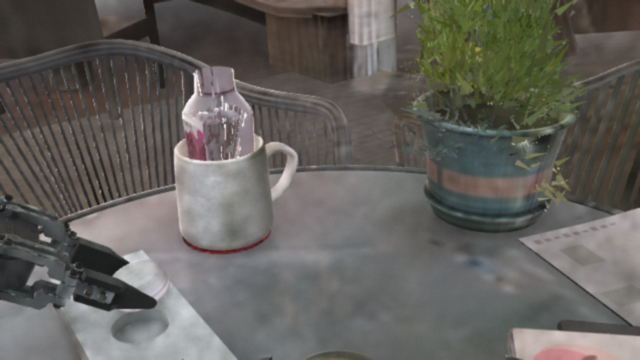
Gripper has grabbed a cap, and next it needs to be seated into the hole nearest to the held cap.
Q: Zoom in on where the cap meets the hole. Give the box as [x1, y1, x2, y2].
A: [90, 240, 210, 360]
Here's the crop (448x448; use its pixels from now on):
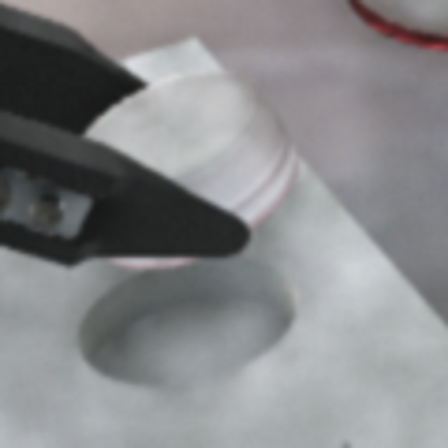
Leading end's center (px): [198, 200]
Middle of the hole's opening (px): [188, 318]
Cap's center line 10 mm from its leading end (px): [180, 162]
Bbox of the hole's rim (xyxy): [78, 255, 297, 386]
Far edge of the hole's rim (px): [179, 259]
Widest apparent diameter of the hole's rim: 224 px
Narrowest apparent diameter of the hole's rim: 123 px
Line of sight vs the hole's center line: 55°
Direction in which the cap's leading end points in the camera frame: [0.25, 0.85, 0.46]
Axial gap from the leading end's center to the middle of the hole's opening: 21.1 mm
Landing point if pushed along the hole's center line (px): [212, 286]
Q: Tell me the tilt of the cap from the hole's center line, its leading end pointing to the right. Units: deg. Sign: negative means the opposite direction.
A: +13
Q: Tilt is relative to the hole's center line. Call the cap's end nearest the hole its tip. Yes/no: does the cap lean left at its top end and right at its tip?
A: yes
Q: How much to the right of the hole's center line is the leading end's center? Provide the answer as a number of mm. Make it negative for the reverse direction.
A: +5.8
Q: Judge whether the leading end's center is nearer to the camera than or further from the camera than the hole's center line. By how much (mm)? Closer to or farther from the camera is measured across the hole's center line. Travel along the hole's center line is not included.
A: Further, 9.6 mm
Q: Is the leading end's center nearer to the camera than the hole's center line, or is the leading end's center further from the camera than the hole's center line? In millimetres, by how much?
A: Further, 9.6 mm
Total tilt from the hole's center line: 13°
